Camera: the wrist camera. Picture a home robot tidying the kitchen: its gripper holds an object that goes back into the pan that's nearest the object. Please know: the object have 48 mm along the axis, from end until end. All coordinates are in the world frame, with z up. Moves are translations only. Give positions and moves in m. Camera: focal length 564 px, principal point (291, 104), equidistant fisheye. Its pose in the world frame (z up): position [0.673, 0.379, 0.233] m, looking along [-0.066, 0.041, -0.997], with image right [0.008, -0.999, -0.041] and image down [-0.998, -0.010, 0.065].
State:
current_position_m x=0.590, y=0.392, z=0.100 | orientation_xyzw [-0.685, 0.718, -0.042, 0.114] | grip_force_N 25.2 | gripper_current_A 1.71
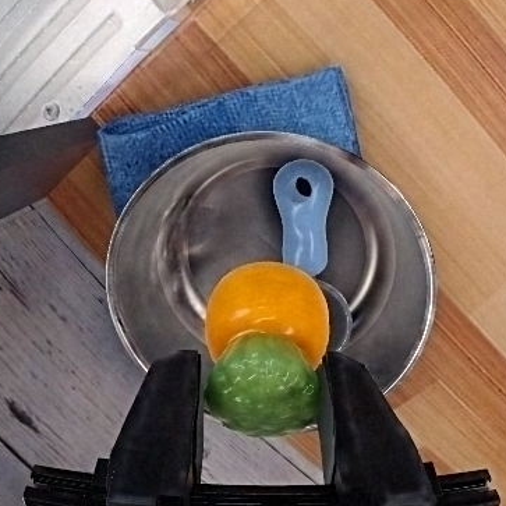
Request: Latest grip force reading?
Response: 25.2 N

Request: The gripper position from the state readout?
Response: x=0.590, y=0.392, z=0.100

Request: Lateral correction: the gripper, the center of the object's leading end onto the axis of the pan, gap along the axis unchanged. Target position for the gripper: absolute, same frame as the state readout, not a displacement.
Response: x=0.589, y=0.392, z=0.100
